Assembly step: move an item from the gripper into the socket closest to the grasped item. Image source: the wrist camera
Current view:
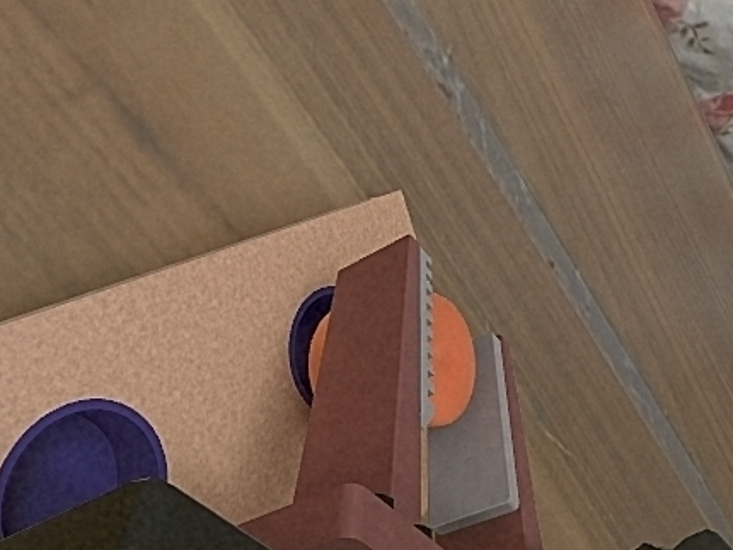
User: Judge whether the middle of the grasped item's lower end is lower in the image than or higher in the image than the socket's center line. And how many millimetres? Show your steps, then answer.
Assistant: Leading end at (352, 367), socket at (337, 351)
Gap along the axis ≈ 11.0 mm
Pushed straight in, it lands at (318, 370)
Its miss has a component of 17.1 px down in the image
Scale that way ≈ 4.32 px/mm
Offset = 17.1 / 4.32 = 4.0 mm
Final answer: 4.0 mm lower

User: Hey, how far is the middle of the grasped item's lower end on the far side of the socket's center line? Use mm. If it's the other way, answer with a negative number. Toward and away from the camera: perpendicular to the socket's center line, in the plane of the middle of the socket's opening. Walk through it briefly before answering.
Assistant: Leading end at (352, 367), socket at (337, 351)
Gap along the axis ≈ 11.0 mm
Pushed straight in, it lands at (318, 370)
Its miss has a component of 20.4 px closer to the camera
Scale that way ≈ 3.02 px/mm
Offset = 20.4 / 3.02 = 6.8 mm
Final answer: -6.8

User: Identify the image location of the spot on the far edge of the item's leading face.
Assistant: (391, 362)

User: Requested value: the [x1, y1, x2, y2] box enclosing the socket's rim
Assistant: [294, 293, 376, 410]

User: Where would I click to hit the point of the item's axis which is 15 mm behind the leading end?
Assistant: (404, 361)

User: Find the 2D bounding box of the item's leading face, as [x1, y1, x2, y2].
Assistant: [308, 306, 392, 431]

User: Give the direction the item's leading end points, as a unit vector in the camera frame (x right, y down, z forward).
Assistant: [-0.76, 0.25, 0.60]
